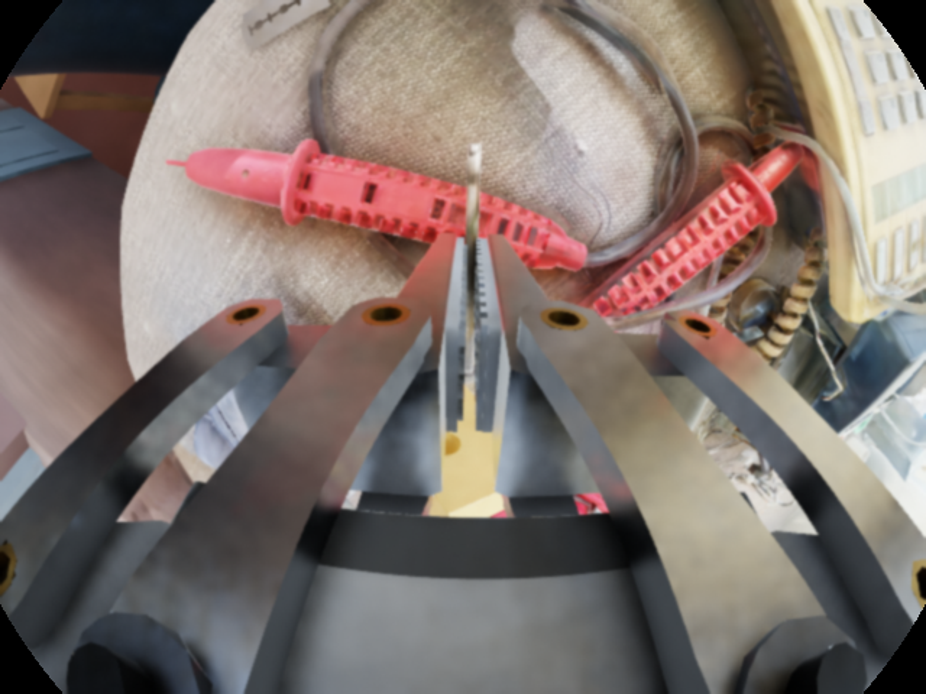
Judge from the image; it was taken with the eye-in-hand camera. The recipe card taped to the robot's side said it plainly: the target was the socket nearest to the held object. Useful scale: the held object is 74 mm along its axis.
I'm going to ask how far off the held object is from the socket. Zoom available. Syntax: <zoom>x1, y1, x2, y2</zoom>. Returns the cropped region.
<zoom>310, 310, 540, 540</zoom>
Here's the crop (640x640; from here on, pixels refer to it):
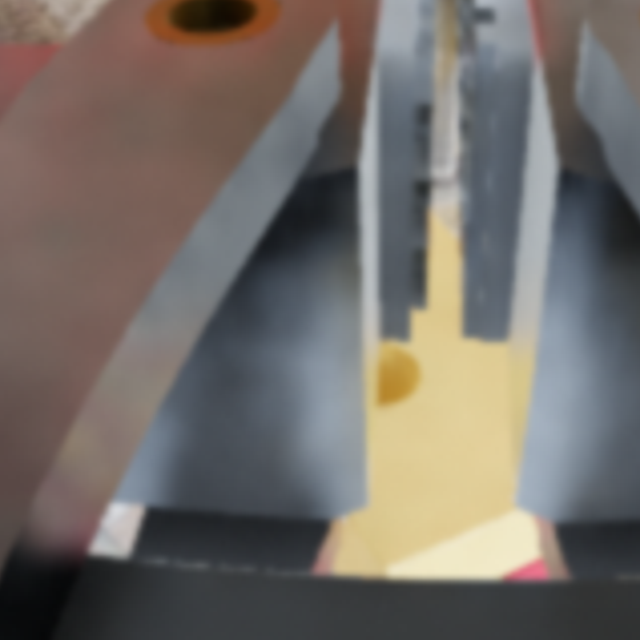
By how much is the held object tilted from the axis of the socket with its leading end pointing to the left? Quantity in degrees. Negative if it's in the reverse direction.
-5.9
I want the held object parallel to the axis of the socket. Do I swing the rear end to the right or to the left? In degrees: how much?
Right, 5.9 degrees
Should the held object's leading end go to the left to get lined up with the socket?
Yes
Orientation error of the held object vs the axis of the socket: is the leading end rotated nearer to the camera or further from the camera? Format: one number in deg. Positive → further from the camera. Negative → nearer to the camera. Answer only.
+0.8
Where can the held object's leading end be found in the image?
(439, 196)
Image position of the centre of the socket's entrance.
(375, 372)
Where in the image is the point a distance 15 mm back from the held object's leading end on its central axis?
(443, 86)
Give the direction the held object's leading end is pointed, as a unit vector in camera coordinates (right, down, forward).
[-0.02, 0.86, 0.50]
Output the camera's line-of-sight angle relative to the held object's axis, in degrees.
54.5 degrees
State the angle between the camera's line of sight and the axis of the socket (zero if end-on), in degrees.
44.9 degrees
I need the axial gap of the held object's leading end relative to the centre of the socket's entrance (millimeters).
31 mm
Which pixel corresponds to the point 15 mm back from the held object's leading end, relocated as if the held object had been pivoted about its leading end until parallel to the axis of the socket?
(456, 87)
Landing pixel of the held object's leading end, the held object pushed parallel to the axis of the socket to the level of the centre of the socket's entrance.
(410, 376)
